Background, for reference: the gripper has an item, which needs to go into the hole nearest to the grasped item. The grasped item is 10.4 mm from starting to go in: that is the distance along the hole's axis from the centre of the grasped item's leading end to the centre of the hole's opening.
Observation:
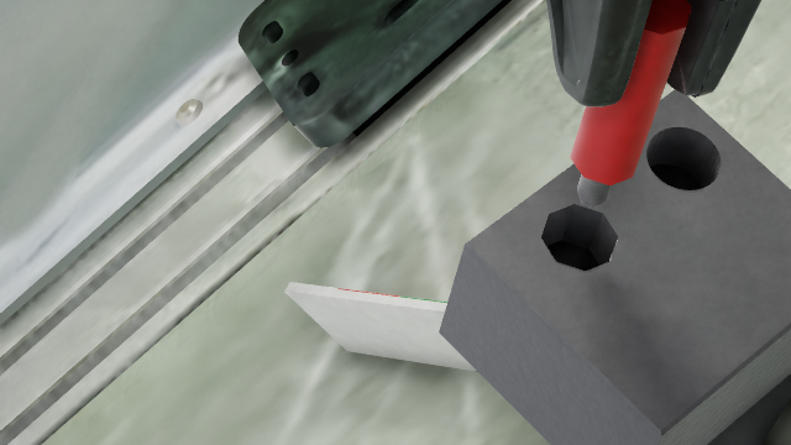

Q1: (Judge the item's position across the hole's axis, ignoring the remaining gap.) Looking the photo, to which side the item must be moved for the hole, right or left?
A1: Right

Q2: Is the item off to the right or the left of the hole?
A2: It's off to the left.

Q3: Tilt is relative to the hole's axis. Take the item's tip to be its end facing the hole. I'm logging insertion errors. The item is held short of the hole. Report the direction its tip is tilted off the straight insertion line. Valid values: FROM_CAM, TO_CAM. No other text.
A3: TO_CAM

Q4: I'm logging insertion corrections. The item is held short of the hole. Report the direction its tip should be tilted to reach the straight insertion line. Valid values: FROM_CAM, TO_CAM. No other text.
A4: FROM_CAM

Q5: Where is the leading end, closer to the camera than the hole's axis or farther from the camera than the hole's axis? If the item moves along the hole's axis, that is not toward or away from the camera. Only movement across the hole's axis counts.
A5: farther

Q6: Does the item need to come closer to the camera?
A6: Yes.

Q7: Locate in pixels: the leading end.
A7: (589, 200)

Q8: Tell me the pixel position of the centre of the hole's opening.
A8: (579, 237)

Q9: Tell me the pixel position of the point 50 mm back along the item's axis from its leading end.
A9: (648, 25)

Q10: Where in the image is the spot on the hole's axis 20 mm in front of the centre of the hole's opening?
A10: (601, 179)

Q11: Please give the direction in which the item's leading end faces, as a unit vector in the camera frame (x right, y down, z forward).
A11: [-0.13, 0.59, 0.80]

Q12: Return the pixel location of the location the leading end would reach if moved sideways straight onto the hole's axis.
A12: (590, 207)

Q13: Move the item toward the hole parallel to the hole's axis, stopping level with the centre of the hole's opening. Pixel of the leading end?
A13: (578, 230)

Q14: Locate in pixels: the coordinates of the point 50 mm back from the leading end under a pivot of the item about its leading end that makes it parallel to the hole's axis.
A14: (648, 41)

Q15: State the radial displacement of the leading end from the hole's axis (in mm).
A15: 2 mm
